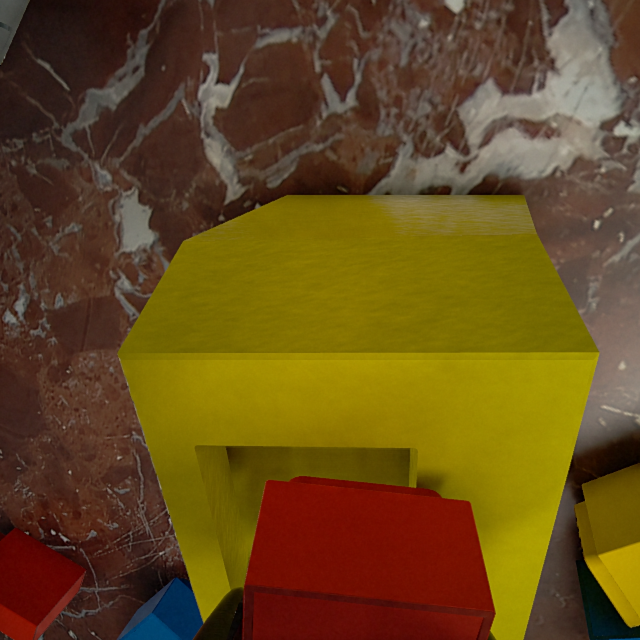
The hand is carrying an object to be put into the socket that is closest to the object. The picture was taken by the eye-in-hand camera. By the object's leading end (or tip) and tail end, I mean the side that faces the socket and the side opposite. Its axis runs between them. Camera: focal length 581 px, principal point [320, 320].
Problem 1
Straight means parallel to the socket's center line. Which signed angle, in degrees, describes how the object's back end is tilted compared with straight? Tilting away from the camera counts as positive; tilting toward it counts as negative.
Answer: -7°
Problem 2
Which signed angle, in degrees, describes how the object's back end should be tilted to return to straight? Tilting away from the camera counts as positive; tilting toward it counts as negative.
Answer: +7°
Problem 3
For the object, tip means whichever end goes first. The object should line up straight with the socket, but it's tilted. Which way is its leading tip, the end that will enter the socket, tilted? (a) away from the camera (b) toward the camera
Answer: a
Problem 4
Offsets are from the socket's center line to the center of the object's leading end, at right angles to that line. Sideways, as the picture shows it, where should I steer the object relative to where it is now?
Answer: Further left
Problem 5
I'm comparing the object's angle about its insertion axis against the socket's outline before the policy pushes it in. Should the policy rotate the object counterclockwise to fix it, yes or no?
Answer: Yes.
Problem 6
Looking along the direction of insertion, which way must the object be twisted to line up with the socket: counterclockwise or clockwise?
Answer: counterclockwise
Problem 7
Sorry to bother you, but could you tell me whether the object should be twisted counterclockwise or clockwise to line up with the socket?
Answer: Counterclockwise
